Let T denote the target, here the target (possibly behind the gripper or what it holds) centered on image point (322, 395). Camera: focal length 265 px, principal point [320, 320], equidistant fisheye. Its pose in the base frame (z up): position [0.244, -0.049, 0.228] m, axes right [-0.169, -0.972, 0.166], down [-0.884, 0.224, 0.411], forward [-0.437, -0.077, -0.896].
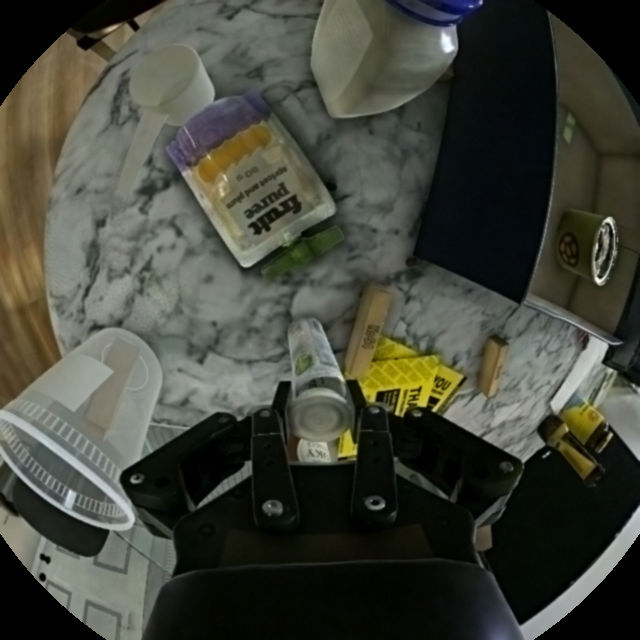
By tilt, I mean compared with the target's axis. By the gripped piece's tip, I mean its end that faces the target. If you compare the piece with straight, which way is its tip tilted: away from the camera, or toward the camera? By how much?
Away from the camera, 4 degrees
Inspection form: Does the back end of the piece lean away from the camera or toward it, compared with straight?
The back end leans 4° toward the camera.
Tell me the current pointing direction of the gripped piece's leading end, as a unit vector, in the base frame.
[-0.07, -0.13, -0.99]
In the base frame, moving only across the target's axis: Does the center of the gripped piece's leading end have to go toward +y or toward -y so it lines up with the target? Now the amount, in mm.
-y, 3 mm
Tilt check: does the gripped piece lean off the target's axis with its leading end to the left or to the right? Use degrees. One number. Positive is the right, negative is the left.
7
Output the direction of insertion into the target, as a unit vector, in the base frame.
[0.00, 0.00, -1.00]
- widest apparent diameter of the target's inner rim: 48 px
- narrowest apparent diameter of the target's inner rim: 35 px
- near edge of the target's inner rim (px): [317, 377]
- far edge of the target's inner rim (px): [326, 412]
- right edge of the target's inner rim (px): [346, 389]
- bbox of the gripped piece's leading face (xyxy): [294, 387, 343, 424]
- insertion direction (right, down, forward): [-0.17, -0.41, 0.90]
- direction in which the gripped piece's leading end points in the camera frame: [-0.03, -0.38, 0.93]
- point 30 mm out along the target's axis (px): [333, 434]
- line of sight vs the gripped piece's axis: 41 degrees
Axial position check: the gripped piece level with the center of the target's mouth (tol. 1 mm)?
no
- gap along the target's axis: 8 mm
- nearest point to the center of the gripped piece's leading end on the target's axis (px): [325, 405]
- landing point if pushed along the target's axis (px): [316, 397]
